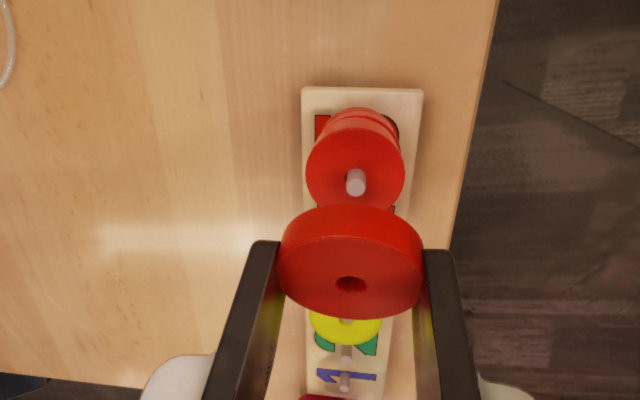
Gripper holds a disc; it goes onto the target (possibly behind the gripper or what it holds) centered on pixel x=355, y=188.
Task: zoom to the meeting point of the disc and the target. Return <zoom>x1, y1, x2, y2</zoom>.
<zoom>220, 130, 450, 360</zoom>
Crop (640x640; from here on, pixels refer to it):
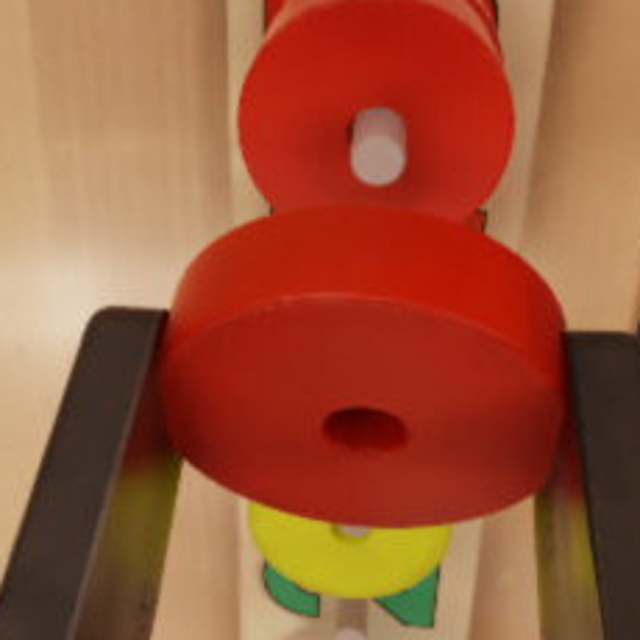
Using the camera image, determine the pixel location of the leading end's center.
(364, 337)
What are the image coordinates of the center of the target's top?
(377, 162)
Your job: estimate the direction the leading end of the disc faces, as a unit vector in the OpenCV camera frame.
[0.13, -0.70, 0.70]
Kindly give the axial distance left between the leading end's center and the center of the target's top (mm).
32.1 mm
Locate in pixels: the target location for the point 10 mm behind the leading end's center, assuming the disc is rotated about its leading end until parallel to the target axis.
(360, 403)
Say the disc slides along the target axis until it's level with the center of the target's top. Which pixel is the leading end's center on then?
(374, 191)
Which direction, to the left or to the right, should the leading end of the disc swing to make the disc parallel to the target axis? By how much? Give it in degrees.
left, 1°
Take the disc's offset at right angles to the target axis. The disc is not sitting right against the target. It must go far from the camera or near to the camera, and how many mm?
Near to the camera, by 4.0 mm.
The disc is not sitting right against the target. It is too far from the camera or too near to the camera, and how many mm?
Too far from the camera, by 4.0 mm.
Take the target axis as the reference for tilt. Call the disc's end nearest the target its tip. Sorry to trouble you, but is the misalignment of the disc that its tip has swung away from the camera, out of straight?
No
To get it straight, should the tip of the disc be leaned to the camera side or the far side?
Lean it 19° to the far side.
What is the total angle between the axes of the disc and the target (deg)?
19°
